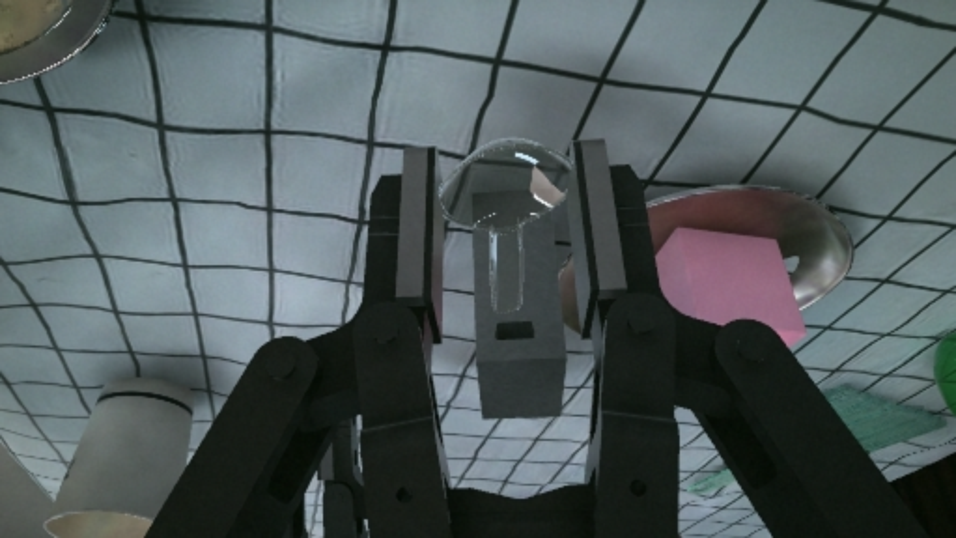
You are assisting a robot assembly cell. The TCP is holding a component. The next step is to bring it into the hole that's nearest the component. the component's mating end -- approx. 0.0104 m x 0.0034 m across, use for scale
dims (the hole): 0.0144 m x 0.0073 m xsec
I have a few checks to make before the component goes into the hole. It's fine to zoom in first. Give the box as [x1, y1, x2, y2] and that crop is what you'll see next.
[370, 180, 560, 370]
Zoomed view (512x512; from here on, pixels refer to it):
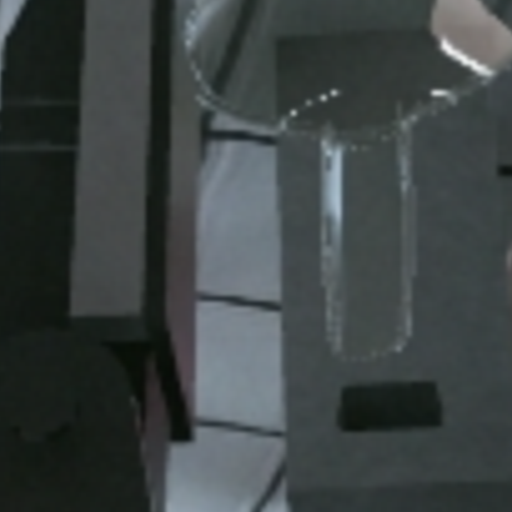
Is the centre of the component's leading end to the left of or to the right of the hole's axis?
left
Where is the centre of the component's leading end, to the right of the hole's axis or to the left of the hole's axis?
left
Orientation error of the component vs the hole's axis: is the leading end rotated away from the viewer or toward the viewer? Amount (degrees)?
15 deg away
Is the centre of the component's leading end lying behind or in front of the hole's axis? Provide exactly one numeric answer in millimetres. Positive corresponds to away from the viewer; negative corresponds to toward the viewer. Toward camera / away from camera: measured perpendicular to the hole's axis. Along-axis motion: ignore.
6
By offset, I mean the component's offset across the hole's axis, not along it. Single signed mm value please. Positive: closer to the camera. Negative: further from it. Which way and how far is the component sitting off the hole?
-6
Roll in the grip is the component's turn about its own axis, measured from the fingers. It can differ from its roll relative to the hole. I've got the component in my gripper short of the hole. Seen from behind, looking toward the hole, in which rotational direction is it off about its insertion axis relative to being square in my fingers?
Counter-clockwise
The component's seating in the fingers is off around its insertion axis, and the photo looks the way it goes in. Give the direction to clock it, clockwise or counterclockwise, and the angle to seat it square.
clockwise, 8°
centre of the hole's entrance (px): (389, 406)
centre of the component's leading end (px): (369, 349)
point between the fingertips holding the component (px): (364, 33)
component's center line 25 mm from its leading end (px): (368, 294)
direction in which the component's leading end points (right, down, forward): [0.04, 0.32, 0.95]
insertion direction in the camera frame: [0.05, 0.56, 0.83]
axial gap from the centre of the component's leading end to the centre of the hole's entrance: 6 mm
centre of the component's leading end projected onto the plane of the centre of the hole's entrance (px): (369, 369)
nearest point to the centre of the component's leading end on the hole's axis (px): (389, 386)
